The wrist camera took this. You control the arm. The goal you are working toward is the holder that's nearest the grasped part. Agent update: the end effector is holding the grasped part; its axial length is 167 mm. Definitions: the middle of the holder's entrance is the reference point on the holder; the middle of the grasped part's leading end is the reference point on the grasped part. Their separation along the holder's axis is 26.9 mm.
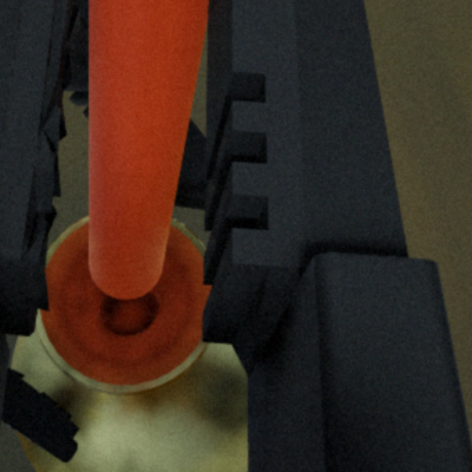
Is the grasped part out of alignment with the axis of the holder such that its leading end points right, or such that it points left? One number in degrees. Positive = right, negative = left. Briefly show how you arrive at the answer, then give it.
Leading end at (125, 265)
50 mm back along its center line: (139, 113)
If it were straight, that would be at (96, 121)
The difference has a component of 44.1 px right
At about 8.9 px/mm, that's 44.1 / 8.9 = 5.0 mm
Its rear end leans asin(5.0 / 50) = 6° that way, so its leading end points left
So: -6

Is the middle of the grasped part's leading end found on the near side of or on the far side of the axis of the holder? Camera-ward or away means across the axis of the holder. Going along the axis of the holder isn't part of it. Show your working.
Leading end at (125, 265), holder at (125, 294)
Gap along the axis ≈ 26.9 mm
Pushed straight in, it lands at (135, 312)
Its miss has a component of 20.0 px to the near side
Scale that way ≈ 5.43 px/mm
Offset = 20.0 / 5.43 = 3.7 mm
So: Near side

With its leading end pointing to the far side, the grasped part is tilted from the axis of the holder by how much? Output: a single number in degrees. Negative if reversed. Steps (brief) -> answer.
If it were straight, the grasped part would be seen about 19° from end-on
It's seen about 19° from end-on
Its rear end leans 19 - 19 = 0°
So: 0
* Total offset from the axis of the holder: 3.8 mm
